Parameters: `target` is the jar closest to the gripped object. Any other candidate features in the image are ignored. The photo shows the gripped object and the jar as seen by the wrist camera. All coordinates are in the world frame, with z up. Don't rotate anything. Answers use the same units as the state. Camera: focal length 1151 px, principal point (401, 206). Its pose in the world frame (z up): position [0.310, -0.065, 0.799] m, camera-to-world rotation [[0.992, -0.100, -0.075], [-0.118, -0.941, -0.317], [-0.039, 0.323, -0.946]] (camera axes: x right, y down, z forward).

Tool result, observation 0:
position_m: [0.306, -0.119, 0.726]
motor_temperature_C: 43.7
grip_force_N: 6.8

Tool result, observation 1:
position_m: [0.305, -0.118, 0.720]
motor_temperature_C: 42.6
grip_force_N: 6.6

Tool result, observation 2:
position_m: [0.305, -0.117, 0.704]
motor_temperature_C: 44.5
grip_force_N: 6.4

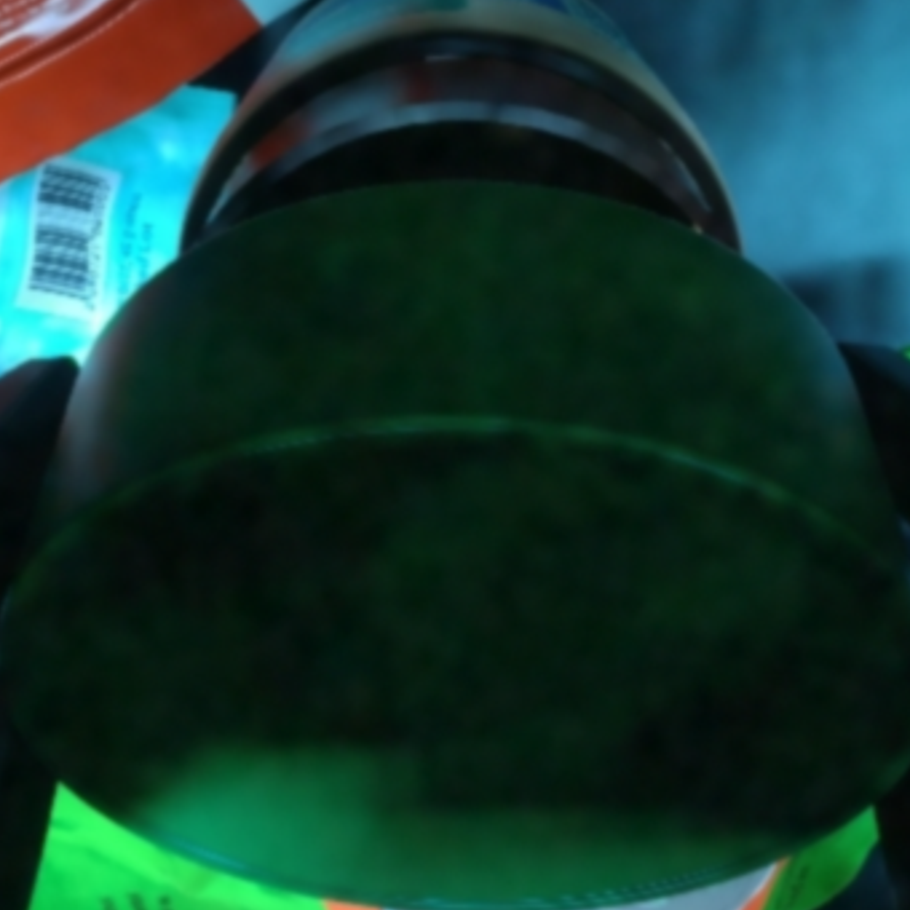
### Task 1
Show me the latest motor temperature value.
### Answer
44.5 C
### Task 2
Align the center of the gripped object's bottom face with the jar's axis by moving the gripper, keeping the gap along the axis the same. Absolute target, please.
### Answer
[0.305, -0.116, 0.704]
